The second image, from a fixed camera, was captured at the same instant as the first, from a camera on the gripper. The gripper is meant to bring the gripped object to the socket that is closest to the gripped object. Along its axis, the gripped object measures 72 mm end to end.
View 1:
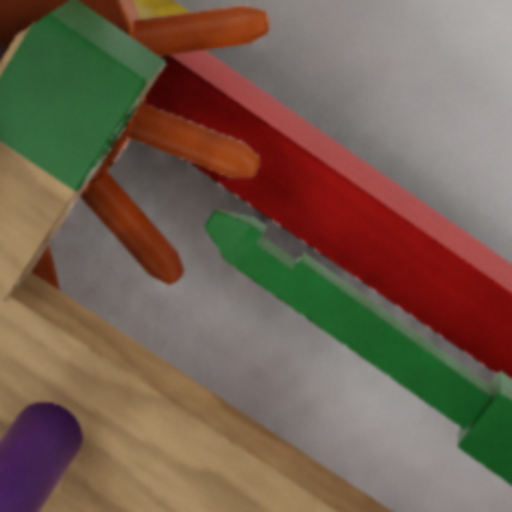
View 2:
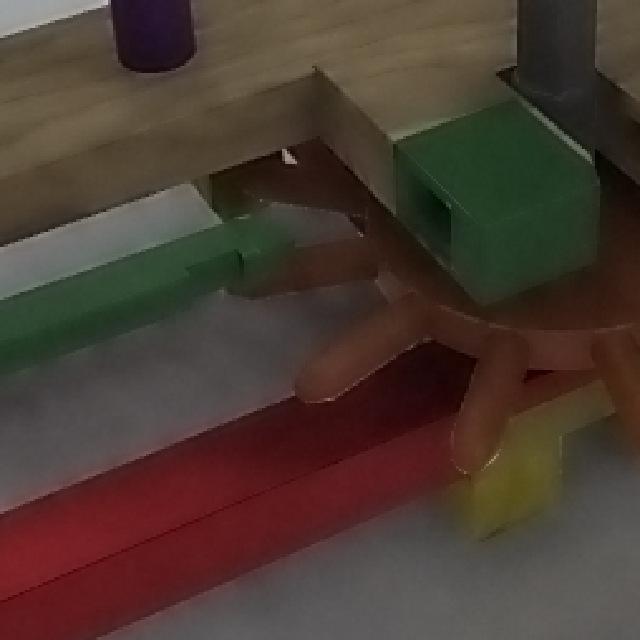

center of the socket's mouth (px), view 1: (116, 134)
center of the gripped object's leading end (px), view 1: (209, 217)
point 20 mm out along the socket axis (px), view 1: (270, 237)
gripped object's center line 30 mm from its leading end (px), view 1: (433, 375)
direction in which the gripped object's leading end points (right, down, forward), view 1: [-0.80, -0.58, -0.15]
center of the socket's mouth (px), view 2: (430, 216)
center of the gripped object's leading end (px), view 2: (291, 236)
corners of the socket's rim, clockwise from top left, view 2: (411, 175), (447, 211), (448, 257), (413, 220)
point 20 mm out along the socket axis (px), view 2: (228, 295)
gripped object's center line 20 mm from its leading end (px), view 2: (73, 312)
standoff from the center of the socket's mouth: 13.2 mm
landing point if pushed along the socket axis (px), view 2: (424, 185)
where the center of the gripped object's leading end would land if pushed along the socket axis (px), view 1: (105, 148)

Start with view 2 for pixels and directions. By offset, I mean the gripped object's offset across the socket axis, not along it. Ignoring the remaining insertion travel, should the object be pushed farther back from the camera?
Yes.

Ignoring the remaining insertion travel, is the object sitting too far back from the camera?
No.

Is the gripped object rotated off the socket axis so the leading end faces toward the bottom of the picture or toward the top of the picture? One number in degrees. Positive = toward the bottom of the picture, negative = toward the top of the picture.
1.7

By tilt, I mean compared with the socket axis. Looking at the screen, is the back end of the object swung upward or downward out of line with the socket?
upward

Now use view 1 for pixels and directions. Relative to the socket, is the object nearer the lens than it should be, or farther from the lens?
Nearer

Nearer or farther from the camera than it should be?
nearer
